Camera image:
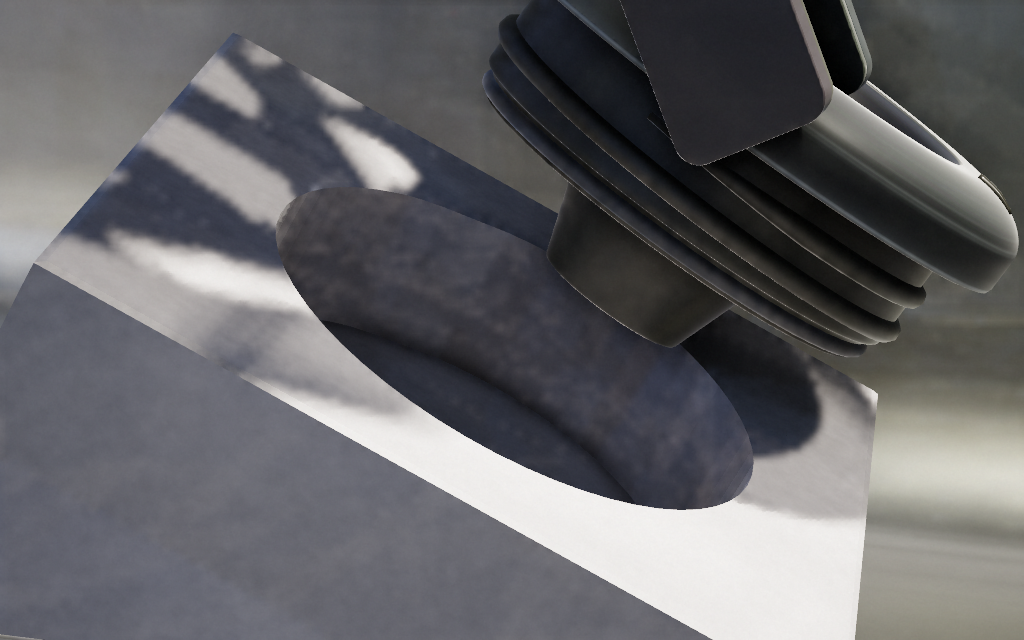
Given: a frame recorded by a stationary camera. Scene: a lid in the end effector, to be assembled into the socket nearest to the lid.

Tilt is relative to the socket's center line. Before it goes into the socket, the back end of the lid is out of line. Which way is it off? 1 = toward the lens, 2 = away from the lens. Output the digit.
2
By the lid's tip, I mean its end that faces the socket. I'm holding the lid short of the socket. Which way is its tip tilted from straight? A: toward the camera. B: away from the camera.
A
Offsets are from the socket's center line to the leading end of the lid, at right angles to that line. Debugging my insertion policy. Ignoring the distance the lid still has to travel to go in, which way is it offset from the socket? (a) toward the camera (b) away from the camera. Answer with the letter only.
b
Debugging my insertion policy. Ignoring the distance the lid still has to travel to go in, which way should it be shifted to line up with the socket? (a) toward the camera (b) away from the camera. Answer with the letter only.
a
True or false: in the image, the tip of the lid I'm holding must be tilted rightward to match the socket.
True
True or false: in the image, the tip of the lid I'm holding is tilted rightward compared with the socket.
False
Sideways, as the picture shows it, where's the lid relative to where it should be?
Too far right
